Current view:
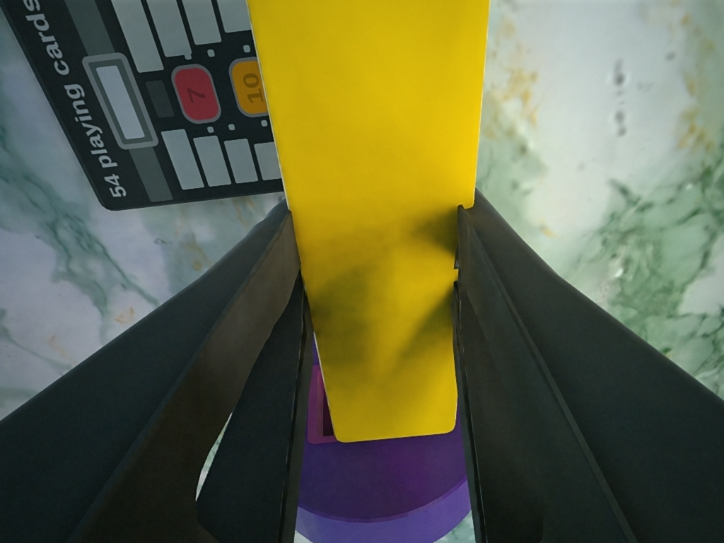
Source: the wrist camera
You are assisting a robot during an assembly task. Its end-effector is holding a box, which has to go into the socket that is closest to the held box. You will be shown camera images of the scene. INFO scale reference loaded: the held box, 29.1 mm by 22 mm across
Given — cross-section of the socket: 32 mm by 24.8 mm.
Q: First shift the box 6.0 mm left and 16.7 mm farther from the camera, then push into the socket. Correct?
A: Yes. It's already straight, so go ahead.
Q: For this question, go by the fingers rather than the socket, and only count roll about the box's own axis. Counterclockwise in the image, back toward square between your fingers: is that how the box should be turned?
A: No
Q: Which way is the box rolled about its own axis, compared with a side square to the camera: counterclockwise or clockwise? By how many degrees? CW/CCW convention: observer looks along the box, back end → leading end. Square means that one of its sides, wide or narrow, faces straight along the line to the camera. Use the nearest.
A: 3 degrees counterclockwise
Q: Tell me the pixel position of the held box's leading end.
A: [391, 401]
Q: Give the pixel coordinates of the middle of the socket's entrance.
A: [368, 395]
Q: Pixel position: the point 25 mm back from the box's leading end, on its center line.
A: [387, 336]
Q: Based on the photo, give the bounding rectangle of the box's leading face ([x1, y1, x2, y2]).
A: [335, 363, 455, 445]
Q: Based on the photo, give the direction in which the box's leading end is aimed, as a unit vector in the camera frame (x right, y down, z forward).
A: [0.08, 0.76, 0.65]
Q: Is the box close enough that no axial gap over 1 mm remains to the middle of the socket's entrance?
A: no
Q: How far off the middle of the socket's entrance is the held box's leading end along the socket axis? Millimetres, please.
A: 18.5 mm
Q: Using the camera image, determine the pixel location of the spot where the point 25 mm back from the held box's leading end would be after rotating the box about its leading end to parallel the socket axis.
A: [383, 335]
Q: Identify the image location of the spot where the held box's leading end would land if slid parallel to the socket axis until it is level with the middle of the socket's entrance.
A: [395, 441]
